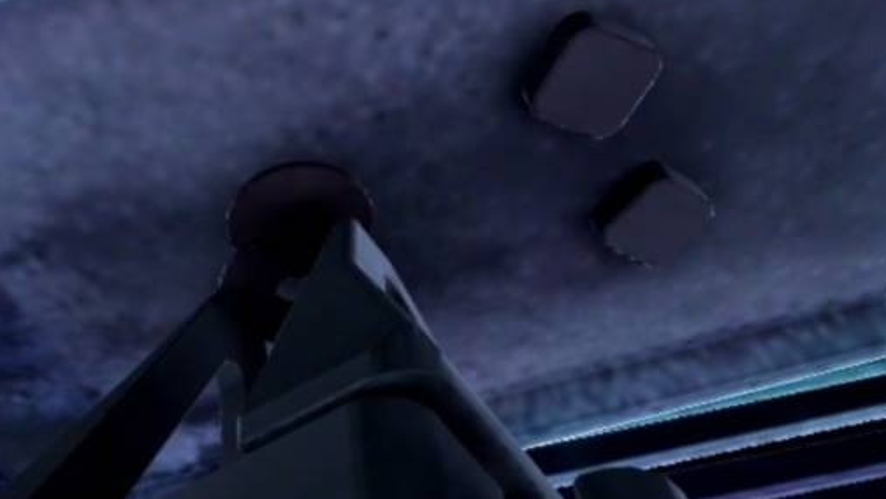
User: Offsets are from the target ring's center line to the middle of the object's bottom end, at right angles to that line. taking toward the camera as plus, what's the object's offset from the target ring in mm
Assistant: -4.9 mm
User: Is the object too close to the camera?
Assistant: No.
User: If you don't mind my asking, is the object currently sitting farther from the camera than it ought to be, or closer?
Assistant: farther
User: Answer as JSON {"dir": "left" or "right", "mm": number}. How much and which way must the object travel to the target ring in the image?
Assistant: {"dir": "right", "mm": 2.2}
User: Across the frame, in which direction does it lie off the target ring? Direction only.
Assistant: left
